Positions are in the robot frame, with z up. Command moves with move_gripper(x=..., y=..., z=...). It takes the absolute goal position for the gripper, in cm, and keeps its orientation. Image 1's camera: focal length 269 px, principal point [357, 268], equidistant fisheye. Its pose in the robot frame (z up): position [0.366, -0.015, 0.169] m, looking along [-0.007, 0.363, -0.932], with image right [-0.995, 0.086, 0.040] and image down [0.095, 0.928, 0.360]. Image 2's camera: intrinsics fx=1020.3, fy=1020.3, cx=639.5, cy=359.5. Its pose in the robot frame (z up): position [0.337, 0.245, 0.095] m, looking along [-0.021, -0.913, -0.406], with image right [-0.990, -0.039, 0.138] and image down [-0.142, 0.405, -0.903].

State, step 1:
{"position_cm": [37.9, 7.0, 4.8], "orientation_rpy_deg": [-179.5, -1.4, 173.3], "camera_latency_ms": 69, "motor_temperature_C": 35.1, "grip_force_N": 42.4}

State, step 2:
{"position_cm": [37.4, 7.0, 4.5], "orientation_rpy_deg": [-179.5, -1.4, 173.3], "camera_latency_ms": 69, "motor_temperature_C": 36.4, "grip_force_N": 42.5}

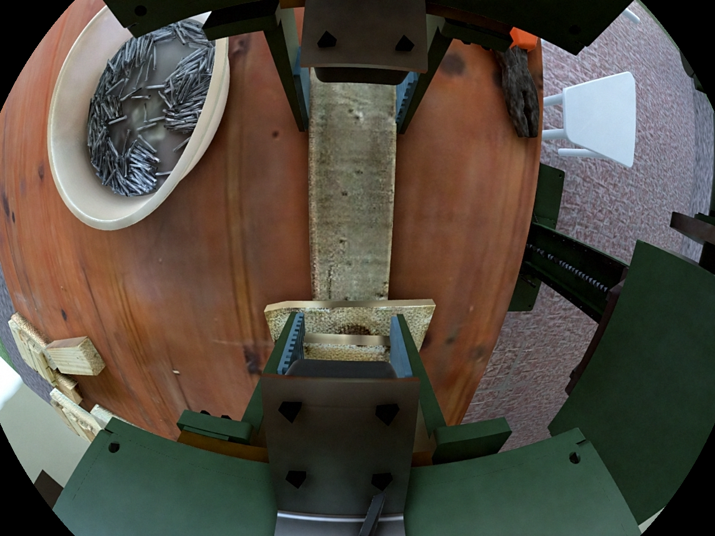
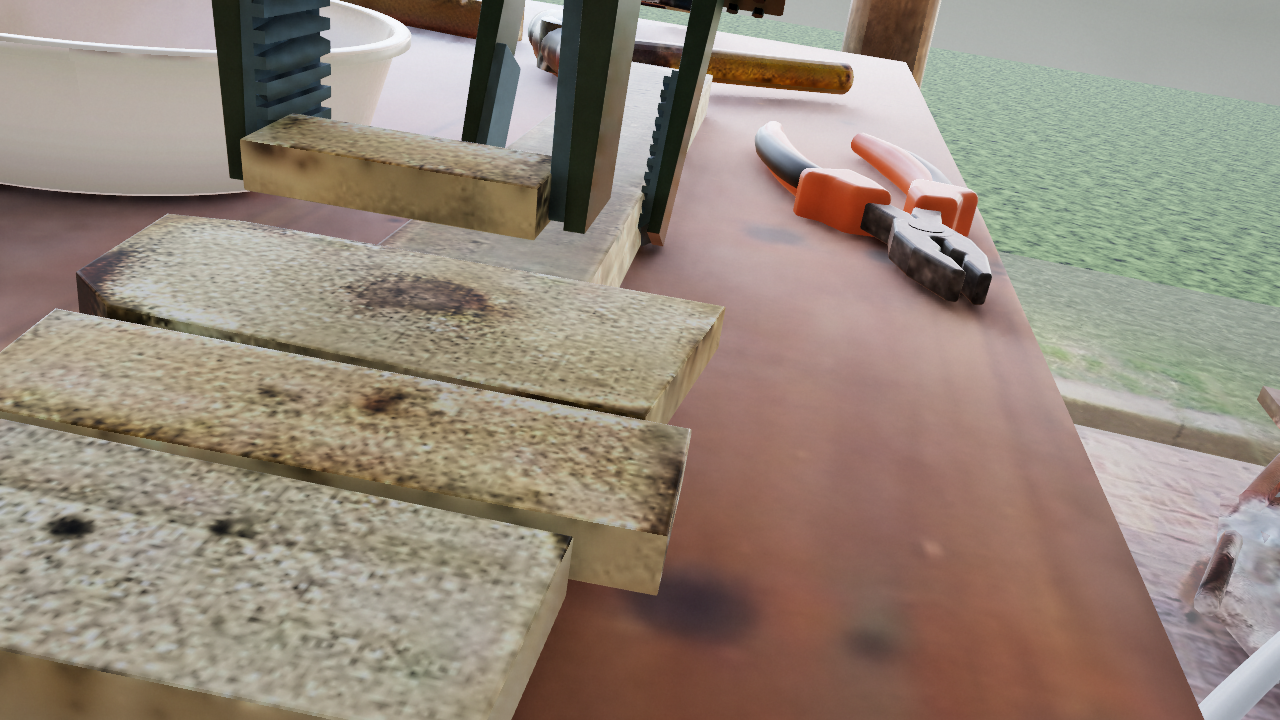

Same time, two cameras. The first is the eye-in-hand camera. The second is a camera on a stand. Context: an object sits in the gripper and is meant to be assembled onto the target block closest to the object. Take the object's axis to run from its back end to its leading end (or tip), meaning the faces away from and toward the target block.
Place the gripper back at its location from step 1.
move_gripper(x=37.9, y=7.0, z=4.8)
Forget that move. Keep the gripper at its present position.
move_gripper(x=37.4, y=7.0, z=4.5)
